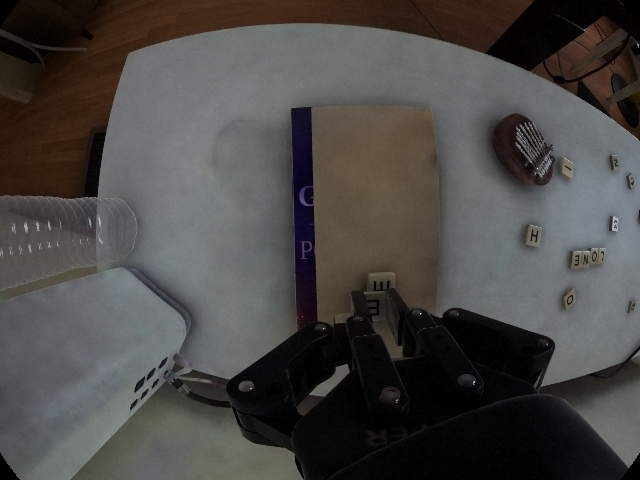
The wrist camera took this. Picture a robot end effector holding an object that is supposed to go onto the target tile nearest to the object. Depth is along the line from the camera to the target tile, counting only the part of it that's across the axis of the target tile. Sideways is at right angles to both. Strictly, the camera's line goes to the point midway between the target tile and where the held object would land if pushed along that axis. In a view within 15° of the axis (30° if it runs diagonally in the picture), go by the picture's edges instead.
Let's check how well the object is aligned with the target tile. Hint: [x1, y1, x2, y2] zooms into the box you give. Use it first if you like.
[320, 260, 420, 360]
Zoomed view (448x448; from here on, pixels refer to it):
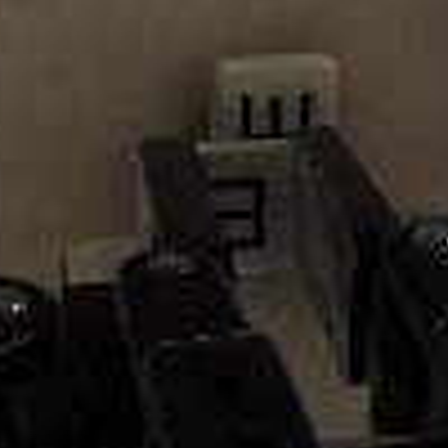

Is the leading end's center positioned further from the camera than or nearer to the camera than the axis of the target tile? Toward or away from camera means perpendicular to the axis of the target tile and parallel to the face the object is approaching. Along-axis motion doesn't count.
further

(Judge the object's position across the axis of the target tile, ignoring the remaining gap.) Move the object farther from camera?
No

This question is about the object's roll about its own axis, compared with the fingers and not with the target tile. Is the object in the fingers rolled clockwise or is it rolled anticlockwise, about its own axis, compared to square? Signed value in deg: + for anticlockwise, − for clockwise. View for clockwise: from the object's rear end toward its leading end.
-1.6

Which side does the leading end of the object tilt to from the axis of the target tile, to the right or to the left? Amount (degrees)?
Hard to tell from this view: probably between 18.0° left and 10.0° right. I'd look again from closer, or from another side.

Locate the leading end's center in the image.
(232, 202)

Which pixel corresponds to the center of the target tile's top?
(275, 121)

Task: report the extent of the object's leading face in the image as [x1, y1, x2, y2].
[168, 136, 296, 266]

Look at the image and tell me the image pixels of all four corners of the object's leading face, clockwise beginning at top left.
(168, 144), (296, 136), (293, 257), (168, 266)

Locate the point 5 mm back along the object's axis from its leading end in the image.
(238, 213)

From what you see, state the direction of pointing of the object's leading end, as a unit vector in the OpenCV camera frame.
[0.01, -0.08, 1.00]

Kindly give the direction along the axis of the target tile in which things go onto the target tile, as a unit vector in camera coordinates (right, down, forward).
[0.07, -0.09, 0.99]

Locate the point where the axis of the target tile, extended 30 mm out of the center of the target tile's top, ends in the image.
(310, 181)

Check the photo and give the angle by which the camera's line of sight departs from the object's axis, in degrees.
21.4

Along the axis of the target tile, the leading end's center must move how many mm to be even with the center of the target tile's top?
9 mm

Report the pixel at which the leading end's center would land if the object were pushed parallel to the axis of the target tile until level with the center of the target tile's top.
(225, 182)

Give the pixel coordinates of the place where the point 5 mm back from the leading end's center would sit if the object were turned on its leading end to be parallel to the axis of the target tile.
(236, 213)
